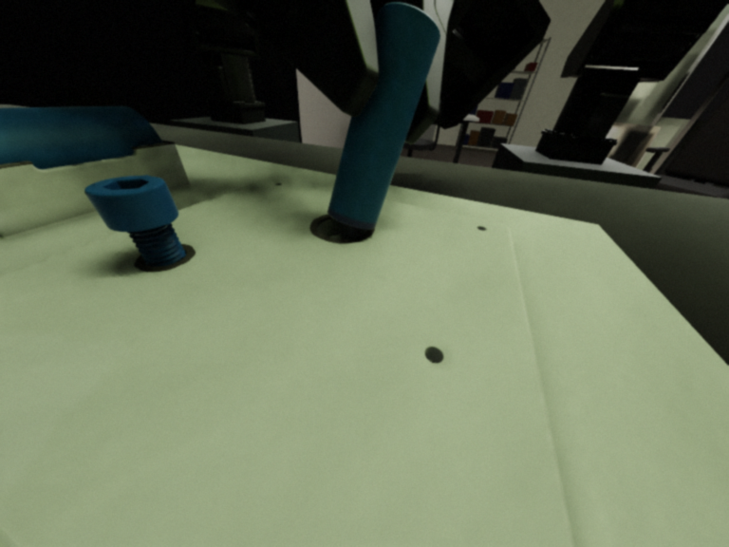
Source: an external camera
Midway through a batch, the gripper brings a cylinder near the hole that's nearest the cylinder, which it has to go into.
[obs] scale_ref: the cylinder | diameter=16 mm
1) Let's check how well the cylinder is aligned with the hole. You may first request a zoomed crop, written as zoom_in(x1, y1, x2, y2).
zoom_in(130, 0, 530, 400)
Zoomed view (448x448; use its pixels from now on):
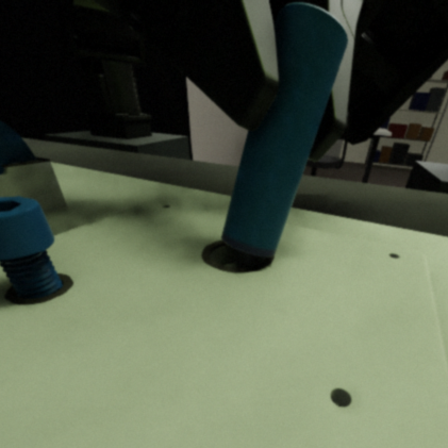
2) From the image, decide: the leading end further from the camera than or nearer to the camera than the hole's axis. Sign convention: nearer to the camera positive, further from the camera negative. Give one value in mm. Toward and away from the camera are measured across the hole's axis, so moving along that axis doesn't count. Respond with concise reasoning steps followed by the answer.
Leading end at (248, 247), hole at (238, 253)
Gap along the axis ≈ 3.6 mm
Pushed straight in, it lands at (247, 258)
Its miss has a component of 4.2 px nearer to the camera
Scale that way ≈ 1.55 px/mm
Offset = 4.2 / 1.55 = 2.7 mm
Final answer: 2.7
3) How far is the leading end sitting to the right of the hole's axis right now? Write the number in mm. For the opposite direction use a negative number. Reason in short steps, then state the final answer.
Leading end at (248, 247), hole at (238, 253)
Gap along the axis ≈ 3.6 mm
Pushed straight in, it lands at (247, 258)
Its miss has a component of 9.7 px to the right
Scale that way ≈ 3.34 px/mm
Offset = 9.7 / 3.34 = 2.9 mm
Final answer: 2.9
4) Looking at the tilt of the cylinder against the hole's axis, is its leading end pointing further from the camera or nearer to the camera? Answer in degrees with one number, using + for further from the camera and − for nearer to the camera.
-12
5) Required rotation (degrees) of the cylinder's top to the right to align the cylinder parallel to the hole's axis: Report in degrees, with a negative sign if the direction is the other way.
-15
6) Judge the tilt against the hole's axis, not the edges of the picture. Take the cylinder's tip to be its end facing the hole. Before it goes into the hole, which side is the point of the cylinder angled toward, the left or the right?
It's angled toward the left.
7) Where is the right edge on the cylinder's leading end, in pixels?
(274, 255)
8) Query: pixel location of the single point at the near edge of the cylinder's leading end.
(250, 254)
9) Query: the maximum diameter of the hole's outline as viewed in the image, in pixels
57 px
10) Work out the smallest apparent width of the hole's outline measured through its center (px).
26 px
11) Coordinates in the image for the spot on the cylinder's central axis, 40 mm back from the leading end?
(298, 79)
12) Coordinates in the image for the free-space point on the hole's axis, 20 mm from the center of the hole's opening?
(238, 182)
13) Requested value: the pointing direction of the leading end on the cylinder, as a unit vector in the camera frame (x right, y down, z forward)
[-0.31, 0.87, 0.40]
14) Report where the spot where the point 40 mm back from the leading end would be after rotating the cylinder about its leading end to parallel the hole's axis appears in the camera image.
(254, 57)
